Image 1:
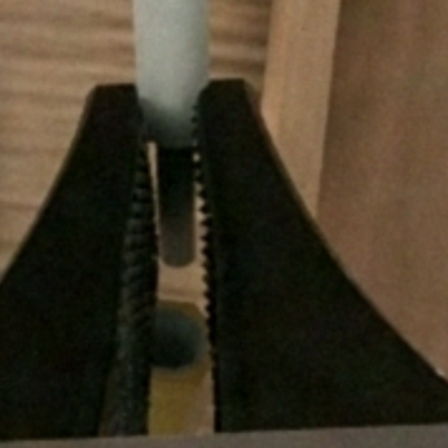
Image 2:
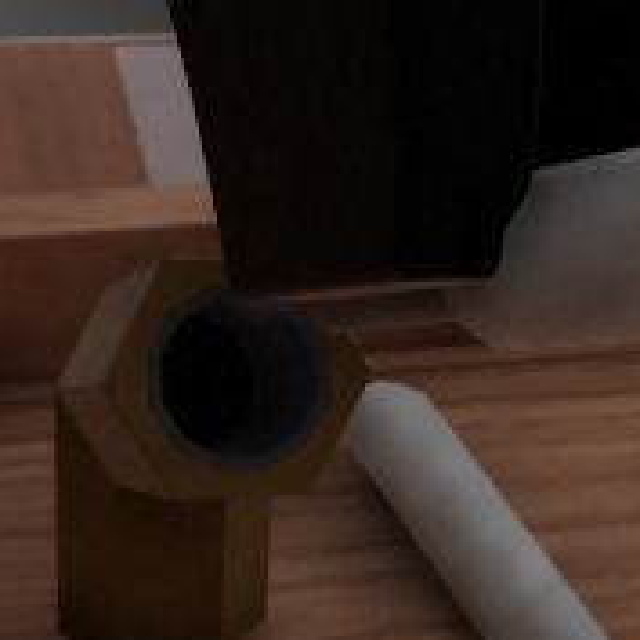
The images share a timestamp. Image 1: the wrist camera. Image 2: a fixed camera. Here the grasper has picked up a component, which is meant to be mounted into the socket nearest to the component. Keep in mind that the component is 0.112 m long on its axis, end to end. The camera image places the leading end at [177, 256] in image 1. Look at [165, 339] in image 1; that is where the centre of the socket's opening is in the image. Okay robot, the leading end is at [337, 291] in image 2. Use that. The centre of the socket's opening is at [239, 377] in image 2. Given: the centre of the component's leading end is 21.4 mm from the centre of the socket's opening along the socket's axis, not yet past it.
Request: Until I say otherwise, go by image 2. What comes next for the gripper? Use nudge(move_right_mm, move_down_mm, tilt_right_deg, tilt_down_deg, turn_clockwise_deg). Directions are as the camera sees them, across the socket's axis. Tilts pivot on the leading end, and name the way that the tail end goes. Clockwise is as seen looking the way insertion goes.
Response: nudge(-2.5, 4.5, -12, 1, 0)
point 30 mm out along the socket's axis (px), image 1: [212, 186]
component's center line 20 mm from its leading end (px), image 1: [174, 138]
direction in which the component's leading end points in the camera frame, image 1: [-0.04, 0.71, 0.70]
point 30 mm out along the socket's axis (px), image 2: [318, 370]
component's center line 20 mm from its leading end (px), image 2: [494, 267]
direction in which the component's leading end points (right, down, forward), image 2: [-0.36, -0.11, 0.93]
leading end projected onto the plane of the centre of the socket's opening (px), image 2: [278, 305]
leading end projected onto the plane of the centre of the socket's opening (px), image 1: [146, 362]

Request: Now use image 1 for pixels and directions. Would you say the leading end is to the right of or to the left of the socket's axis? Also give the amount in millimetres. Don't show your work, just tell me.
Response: 2 mm left

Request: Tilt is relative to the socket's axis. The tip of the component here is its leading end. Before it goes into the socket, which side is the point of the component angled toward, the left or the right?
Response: It's angled toward the right.
